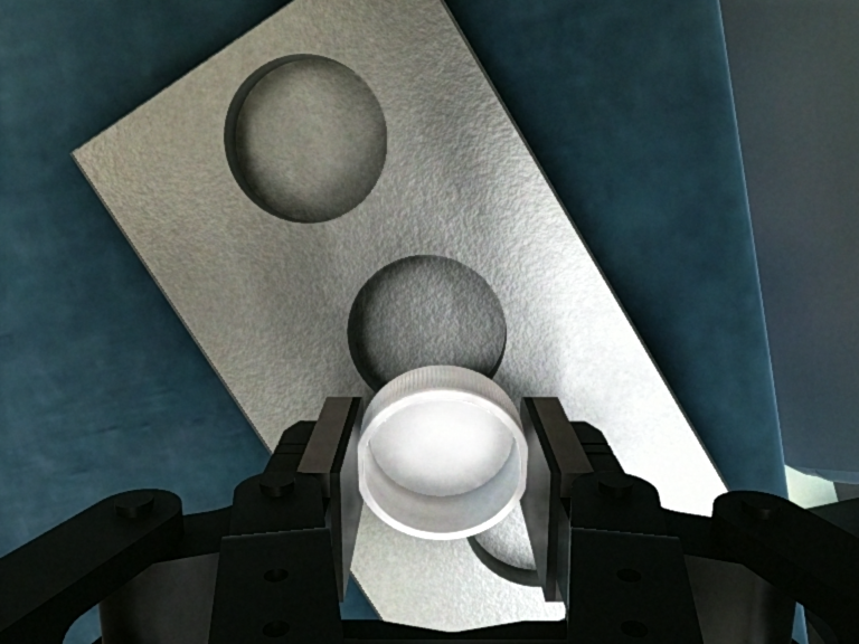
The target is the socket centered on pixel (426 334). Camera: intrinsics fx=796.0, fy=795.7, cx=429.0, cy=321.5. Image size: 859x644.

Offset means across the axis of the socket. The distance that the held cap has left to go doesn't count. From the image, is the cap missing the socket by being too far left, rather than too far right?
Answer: No

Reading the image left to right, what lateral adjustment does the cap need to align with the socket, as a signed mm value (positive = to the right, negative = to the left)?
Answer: -4 mm

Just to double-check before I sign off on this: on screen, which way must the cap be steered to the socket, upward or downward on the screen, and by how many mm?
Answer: Upward, 18 mm

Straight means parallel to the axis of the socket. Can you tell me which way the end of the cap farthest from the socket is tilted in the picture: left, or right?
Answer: Right

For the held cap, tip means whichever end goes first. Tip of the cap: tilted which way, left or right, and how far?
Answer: 4° to the left

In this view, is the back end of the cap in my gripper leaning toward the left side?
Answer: No

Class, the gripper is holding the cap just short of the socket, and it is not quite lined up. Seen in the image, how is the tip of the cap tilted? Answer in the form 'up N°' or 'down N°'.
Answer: up 12°

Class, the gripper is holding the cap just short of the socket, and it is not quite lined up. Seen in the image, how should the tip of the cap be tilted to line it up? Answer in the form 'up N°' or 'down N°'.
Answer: down 12°
